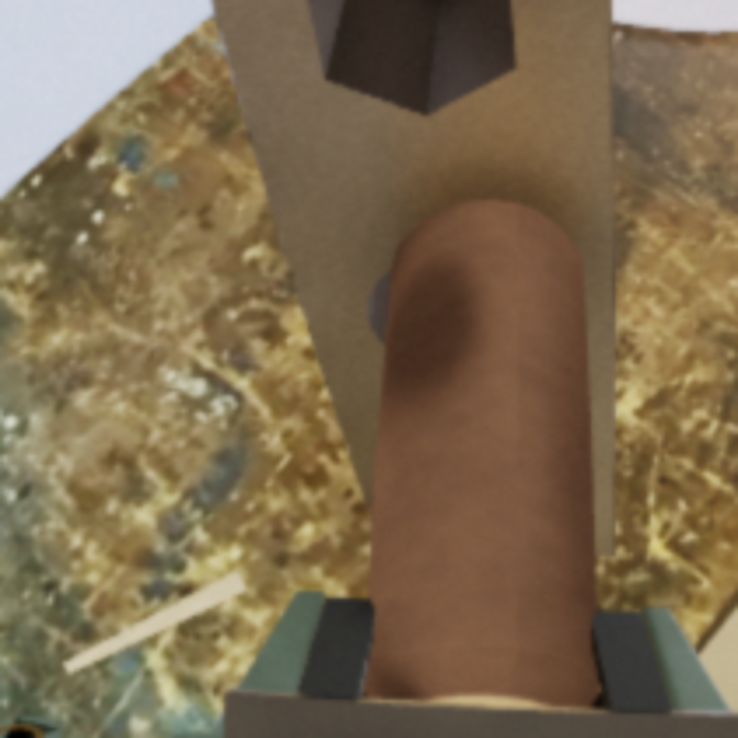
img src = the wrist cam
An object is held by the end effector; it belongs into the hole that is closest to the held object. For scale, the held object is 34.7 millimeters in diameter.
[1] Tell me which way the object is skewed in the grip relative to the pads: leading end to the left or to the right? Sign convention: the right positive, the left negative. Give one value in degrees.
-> -1
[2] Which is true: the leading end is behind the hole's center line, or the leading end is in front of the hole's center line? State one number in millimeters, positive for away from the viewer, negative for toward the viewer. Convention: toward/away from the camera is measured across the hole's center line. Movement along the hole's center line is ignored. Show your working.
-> Leading end at (488, 257), hole at (458, 315)
Gap along the axis ≈ 5.0 mm
Pushed straight in, it lands at (489, 238)
Its miss has a component of 79.2 px toward the viewer
Scale that way ≈ 3.52 px/mm
Offset = 79.2 / 3.52 = 22.5 mm
Final answer: -22.5
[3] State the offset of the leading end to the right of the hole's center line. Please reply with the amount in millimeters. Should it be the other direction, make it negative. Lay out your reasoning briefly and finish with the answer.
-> Leading end at (488, 257), hole at (458, 315)
Gap along the axis ≈ 5.0 mm
Pushed straight in, it lands at (489, 238)
Its miss has a component of 26.1 px to the right
Scale that way ≈ 5.16 px/mm
Offset = 26.1 / 5.16 = 5.1 mm
Final answer: 5.1
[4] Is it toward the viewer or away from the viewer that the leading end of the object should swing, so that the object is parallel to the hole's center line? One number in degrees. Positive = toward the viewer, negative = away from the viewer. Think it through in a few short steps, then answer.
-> If it were straight, the object would be seen about 46° from end-on
It's seen about 47° from end-on
Its rear end leans 47 - 46 = 1° away from the viewer, so its leading end points toward the viewer
Final answer: -1
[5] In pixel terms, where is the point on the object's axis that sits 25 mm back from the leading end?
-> (486, 365)
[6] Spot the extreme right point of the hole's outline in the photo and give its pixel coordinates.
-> (550, 321)
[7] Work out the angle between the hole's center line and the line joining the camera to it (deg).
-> 49
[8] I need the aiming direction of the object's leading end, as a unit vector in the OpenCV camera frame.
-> [-0.01, -0.82, 0.57]
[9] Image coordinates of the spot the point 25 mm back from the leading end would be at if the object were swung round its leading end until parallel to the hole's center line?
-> (483, 363)
